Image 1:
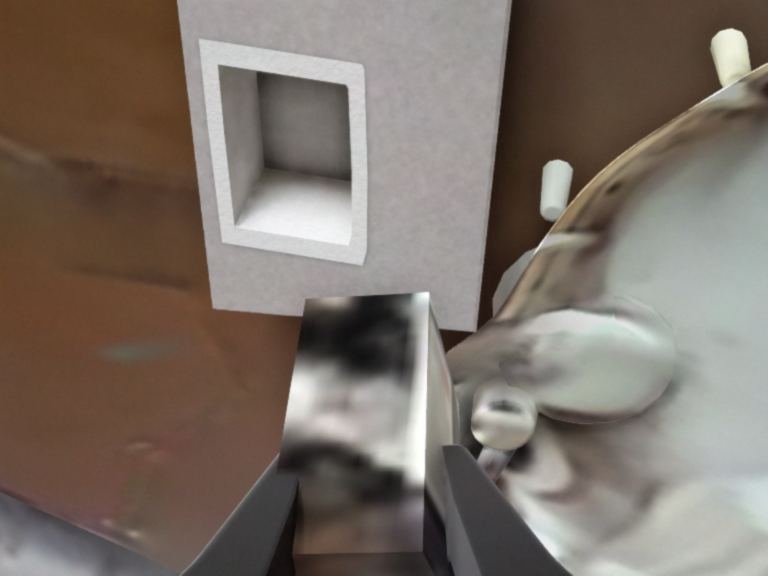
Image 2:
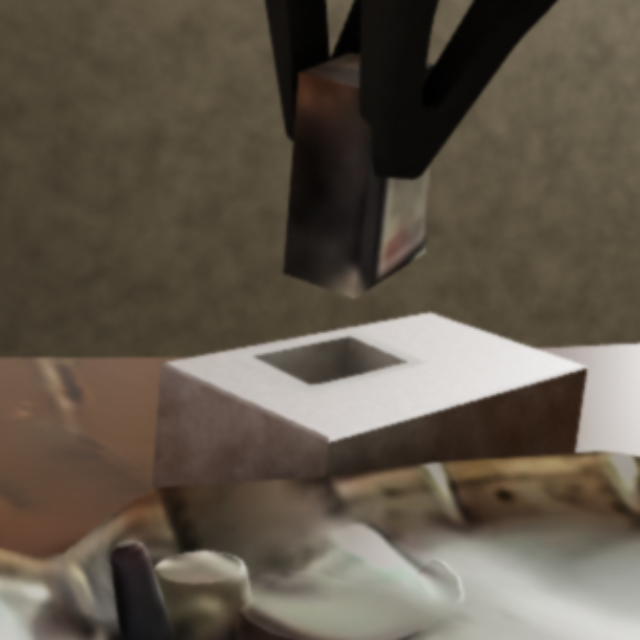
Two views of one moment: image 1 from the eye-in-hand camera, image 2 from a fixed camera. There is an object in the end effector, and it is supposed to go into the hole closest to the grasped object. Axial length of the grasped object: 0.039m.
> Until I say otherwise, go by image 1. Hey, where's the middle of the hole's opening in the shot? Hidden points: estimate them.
(288, 160)
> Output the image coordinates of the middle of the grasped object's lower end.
(387, 354)
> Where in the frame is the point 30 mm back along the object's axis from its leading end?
(378, 537)
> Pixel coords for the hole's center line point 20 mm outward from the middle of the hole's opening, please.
(261, 220)
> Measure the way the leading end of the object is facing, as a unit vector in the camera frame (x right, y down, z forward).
[0.04, -0.72, 0.69]
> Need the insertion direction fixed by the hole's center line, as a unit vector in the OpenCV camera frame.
[0.11, -0.57, 0.81]
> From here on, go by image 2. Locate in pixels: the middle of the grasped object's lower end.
(356, 262)
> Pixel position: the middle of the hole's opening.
(332, 359)
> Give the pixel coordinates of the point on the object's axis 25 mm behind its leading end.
(359, 143)
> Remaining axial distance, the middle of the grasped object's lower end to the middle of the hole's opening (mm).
28.9 mm
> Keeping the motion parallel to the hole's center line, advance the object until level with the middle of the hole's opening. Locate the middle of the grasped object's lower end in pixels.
(342, 399)
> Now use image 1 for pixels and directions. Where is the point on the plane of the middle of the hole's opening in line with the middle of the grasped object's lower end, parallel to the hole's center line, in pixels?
(404, 252)
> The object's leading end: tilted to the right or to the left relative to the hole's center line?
Left
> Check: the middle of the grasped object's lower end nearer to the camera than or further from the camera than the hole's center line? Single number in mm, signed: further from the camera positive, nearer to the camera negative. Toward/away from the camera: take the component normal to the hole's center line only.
+11.0
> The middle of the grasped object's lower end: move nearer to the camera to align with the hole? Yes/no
Yes
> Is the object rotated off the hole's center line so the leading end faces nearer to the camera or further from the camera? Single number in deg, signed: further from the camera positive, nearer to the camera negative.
-9
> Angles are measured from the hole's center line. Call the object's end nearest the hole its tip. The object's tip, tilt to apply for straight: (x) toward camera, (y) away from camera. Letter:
y
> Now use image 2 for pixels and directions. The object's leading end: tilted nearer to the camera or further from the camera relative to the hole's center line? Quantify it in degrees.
Further, 11°
